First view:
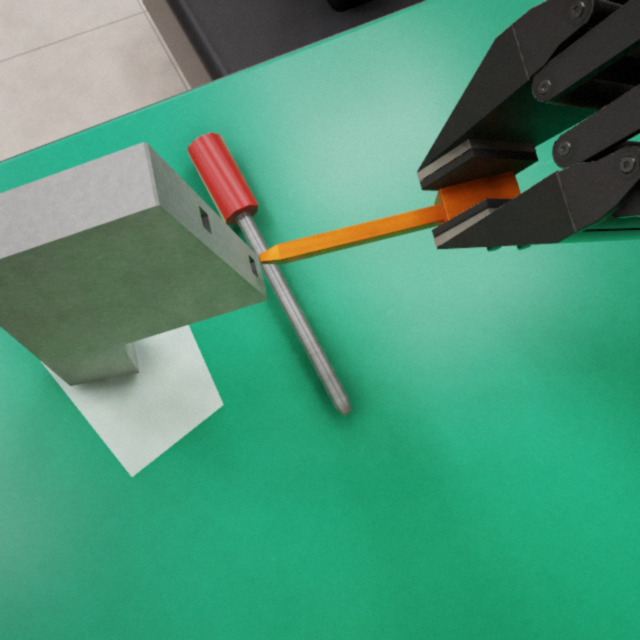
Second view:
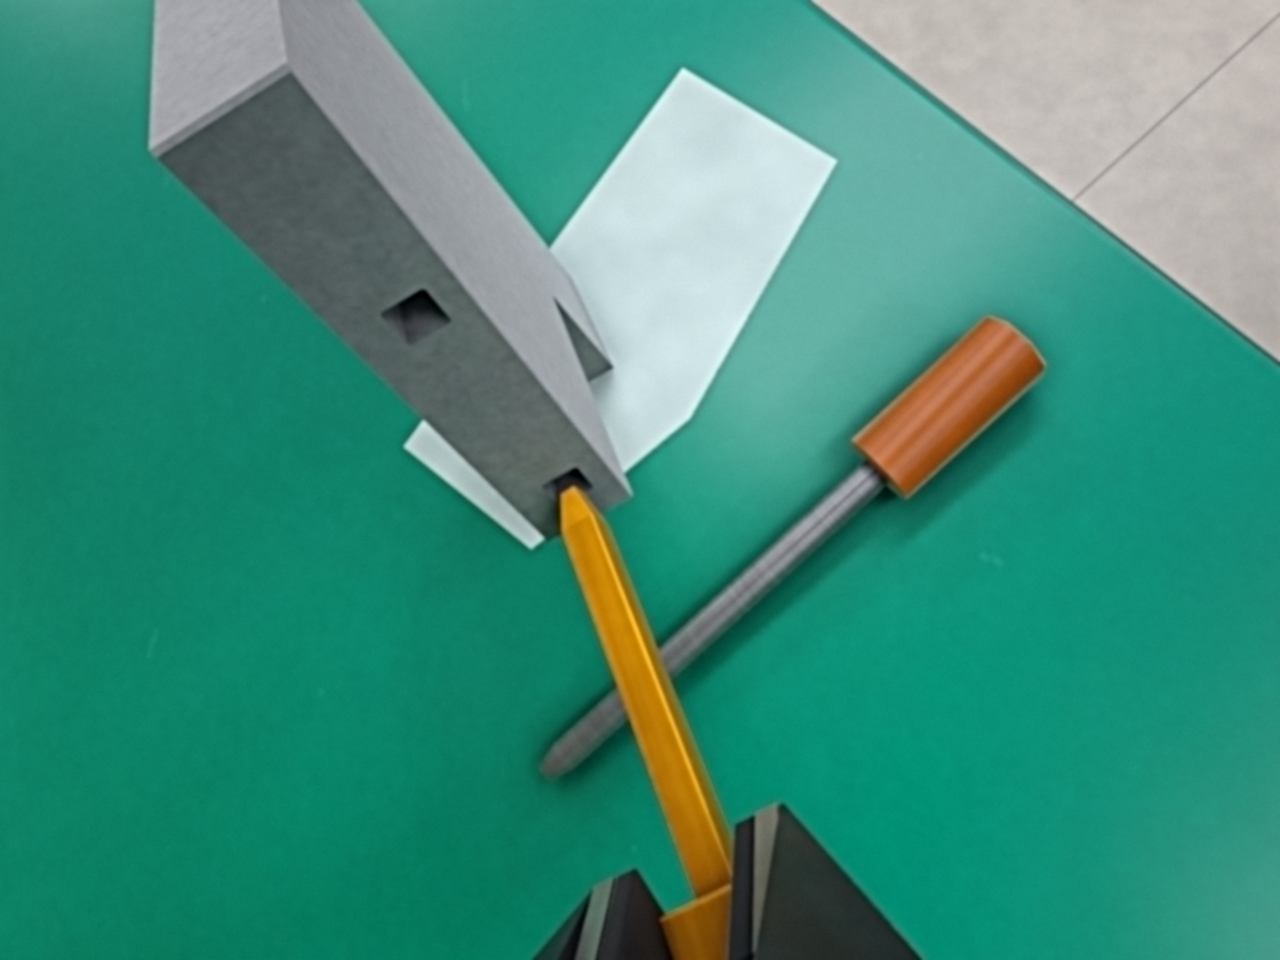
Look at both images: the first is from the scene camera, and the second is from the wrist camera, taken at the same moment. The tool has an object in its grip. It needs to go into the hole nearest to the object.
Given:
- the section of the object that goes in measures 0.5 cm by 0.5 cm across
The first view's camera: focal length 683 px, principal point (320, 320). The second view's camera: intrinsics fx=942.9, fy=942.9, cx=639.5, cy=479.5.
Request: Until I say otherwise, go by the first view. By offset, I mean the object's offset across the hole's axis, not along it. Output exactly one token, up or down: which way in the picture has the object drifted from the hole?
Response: up
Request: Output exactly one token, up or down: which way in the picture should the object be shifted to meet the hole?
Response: down
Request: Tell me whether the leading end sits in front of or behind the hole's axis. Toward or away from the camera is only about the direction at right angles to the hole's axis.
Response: In front
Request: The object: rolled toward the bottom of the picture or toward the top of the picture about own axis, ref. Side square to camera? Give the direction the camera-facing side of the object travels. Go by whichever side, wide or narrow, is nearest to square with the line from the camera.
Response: Up
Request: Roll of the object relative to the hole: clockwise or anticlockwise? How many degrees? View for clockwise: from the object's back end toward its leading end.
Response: 5° anticlockwise
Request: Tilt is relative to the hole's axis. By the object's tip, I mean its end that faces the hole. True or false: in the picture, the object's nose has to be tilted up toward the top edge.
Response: False
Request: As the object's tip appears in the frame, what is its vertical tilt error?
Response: Tip tilted up
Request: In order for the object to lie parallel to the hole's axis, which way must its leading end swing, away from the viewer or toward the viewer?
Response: Away
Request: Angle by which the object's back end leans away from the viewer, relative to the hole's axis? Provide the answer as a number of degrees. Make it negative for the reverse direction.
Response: 8
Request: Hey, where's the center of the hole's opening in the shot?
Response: (253, 266)
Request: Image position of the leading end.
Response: (259, 259)
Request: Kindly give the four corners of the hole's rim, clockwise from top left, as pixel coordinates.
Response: (248, 254), (254, 260), (258, 278), (252, 272)
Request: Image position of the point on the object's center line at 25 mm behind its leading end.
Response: (343, 238)
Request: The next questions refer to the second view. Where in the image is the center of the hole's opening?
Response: (567, 486)
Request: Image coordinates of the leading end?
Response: (571, 492)
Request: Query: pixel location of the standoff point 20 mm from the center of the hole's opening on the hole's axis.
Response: (607, 601)
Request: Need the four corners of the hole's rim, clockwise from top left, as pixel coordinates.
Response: (540, 486), (576, 466), (594, 487), (559, 506)
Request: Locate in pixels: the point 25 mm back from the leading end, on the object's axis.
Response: (633, 655)
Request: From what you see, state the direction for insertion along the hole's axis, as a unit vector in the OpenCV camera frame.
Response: [-0.30, -0.73, 0.62]
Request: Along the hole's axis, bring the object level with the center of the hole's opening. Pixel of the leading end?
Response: (565, 477)
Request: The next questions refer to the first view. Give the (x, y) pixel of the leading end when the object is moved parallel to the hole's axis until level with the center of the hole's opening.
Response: (250, 262)
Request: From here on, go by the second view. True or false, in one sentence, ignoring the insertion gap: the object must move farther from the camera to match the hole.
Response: True, it must move farther from the camera.
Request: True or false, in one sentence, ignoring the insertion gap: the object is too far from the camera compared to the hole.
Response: False, it is not too far from the camera.
